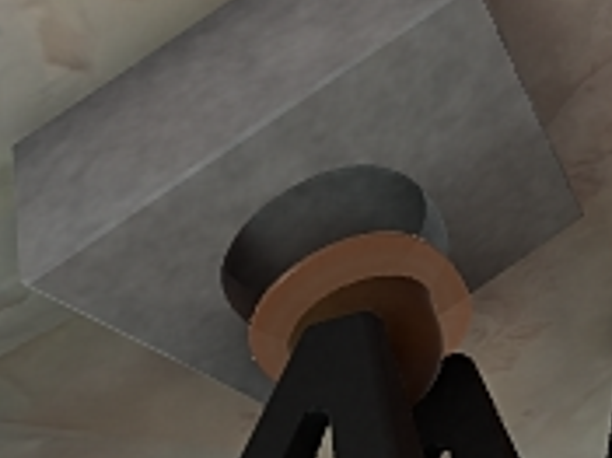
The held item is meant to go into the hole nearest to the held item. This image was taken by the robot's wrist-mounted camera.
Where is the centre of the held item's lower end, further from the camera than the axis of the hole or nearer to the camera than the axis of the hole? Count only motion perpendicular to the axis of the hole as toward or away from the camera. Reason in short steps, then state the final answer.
Leading end at [371, 321], hole at [349, 262]
Gap along the axis ≈ 7.6 mm
Pushed straight in, it lands at [357, 289]
Its miss has a component of 27.8 px further from the camera
Scale that way ≈ 3.04 px/mm
Offset = 27.8 / 3.04 = 9.1 mm
Final answer: Further
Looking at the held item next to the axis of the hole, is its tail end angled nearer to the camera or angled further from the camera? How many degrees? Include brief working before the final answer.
If it were straight, the held item would be seen about 60° from end-on
It's seen about 56° from end-on
Its tail end leans 60 - 56 = 4° nearer to the camera, so its leading end points further from the camera
Final answer: Nearer, 4°
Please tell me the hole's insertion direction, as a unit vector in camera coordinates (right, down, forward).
[-0.43, -0.60, 0.68]
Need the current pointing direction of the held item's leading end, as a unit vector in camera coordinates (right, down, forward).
[-0.37, -0.57, 0.73]
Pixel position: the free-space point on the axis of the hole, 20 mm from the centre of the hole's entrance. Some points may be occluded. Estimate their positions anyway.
[392, 353]
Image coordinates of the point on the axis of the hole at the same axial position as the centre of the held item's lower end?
[364, 295]
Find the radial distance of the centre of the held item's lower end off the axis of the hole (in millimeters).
9.2 mm
